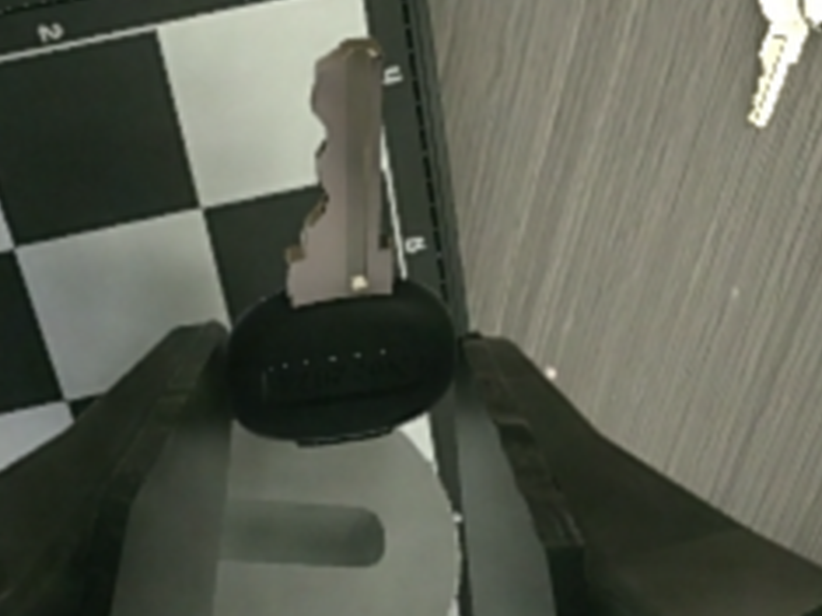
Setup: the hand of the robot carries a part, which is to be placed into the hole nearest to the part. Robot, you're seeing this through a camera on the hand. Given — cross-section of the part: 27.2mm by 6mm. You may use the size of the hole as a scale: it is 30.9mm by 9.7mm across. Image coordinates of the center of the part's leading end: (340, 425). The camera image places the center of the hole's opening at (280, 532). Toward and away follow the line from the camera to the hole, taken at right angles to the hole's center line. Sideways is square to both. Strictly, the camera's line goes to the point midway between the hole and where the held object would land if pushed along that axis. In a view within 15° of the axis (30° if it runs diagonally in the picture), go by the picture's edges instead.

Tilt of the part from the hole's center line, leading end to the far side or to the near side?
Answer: far side

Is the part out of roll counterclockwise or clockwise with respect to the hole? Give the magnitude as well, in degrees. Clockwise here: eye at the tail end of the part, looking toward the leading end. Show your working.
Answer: Across its leading end, its midline runs from (273, 435) to (406, 416)
Matched to the hole, that would run from (273, 428) to (407, 423)
So it's rolled about 7° counterclockwise
=> 7 degrees counterclockwise

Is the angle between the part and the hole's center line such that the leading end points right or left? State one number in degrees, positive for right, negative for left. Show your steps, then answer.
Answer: Leading end at (340, 425)
50 mm back along its center line: (340, 156)
If it were straight, that would be at (460, 161)
The difference has a component of 111.0 px left
At about 10.75 px/mm, that's 111.0 / 10.75 = 10.3 mm
Its tail end leans asin(10.3 / 50) = 12° that way, so its leading end points right
=> 12

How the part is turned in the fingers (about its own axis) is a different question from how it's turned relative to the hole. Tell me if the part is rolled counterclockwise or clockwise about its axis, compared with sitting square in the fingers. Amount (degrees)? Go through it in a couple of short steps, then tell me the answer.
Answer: Across its leading end, its midline runs from (273, 435) to (406, 416)
Square in the fingers, that would run from (273, 425) to (407, 426)
So it's rolled about 9° counterclockwise
=> 9 degrees counterclockwise

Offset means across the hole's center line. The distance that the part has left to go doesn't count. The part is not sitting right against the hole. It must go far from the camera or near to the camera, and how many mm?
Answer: Near to the camera, by 0.9 mm.
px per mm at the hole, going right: 7.0
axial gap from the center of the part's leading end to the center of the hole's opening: 30.4 mm
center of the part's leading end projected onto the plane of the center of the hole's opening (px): (292, 531)
